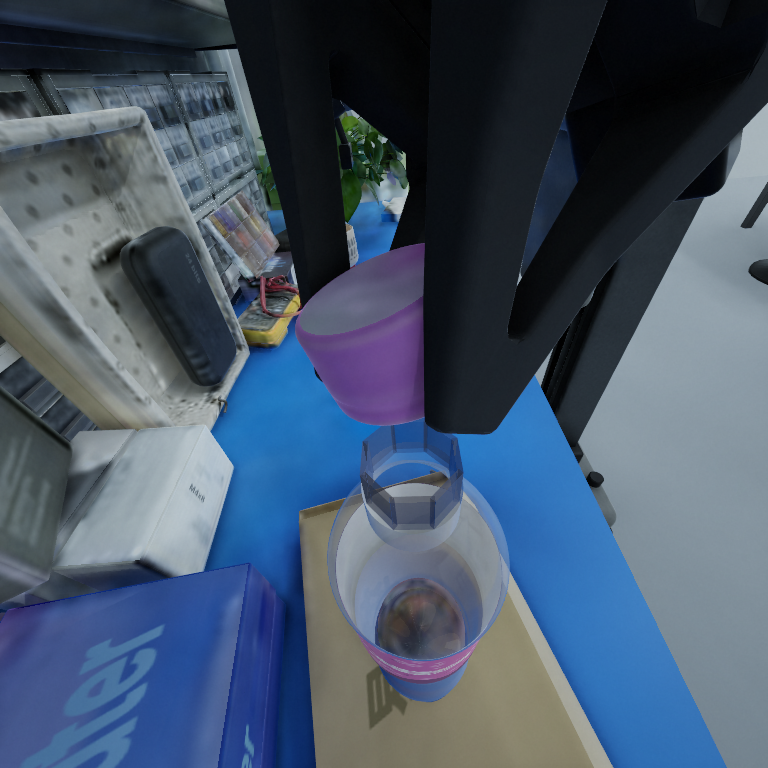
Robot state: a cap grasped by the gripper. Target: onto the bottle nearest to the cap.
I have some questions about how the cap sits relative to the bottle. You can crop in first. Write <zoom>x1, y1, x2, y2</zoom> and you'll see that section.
<zoom>270, 200, 640, 570</zoom>
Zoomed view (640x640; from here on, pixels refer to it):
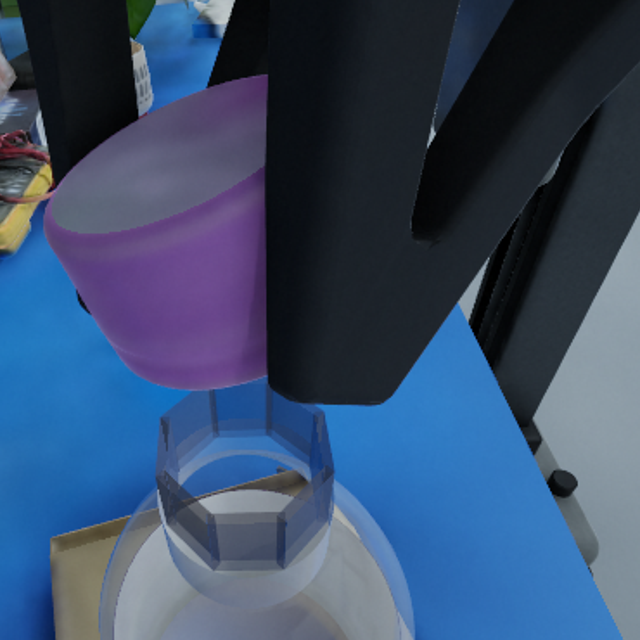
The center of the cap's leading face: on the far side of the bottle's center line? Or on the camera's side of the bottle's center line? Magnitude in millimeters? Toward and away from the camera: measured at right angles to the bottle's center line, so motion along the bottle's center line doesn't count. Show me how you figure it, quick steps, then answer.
Leading end at (239, 285), bottle at (242, 442)
Gap along the axis ≈ 24.8 mm
Pushed straight on, it lands at (244, 422)
Its miss has a component of 20.0 px away from the camera
Scale that way ≈ 6.06 px/mm
Offset = 20.0 / 6.06 = 3.3 mm
So: 3.3 mm to the far side
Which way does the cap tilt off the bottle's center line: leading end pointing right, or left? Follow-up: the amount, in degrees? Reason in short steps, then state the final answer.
Leading end at (239, 285)
10 mm back along its center line: (204, 209)
If it were straight, that would be at (235, 206)
The difference has a component of 31.7 px left
At about 10.17 px/mm, that's 31.7 / 10.17 = 3.1 mm
Its back end leans asin(3.1 / 10) = 18° that way, so its leading end points right
So: 18 deg right
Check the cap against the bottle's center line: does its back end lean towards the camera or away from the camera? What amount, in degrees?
3 deg away
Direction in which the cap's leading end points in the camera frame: [0.39, 0.71, 0.58]
